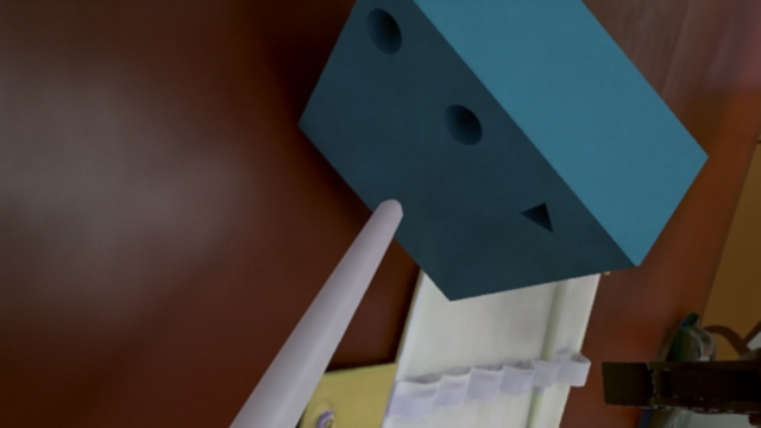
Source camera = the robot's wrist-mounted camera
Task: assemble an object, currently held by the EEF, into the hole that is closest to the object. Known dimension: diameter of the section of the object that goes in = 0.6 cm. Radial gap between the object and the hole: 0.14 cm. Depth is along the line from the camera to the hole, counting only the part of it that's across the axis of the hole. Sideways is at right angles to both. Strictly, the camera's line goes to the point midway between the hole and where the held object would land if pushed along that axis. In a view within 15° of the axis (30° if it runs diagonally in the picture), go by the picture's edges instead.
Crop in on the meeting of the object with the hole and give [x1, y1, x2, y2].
[300, 0, 670, 370]
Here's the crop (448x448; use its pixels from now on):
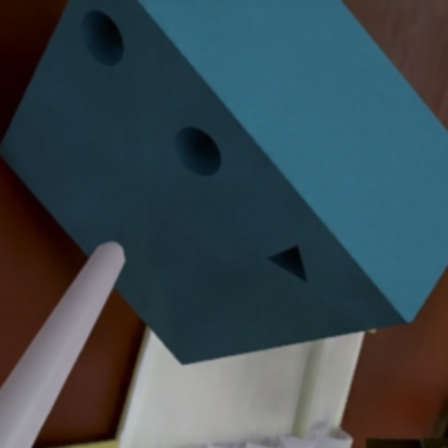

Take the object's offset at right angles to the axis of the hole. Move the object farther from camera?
No

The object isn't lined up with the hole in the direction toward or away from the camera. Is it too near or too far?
Too far

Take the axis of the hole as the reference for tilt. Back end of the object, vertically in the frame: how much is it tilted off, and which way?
14°, down

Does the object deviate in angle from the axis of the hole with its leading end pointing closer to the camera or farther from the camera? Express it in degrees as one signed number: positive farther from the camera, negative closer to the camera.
9

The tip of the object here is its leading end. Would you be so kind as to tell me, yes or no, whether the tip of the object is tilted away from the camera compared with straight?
Yes
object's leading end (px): (115, 248)
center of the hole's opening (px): (197, 152)
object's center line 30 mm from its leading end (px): (7, 431)
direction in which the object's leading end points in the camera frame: [0.43, -0.71, 0.56]
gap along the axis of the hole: 21.6 mm
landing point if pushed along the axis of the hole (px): (201, 169)
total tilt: 16°
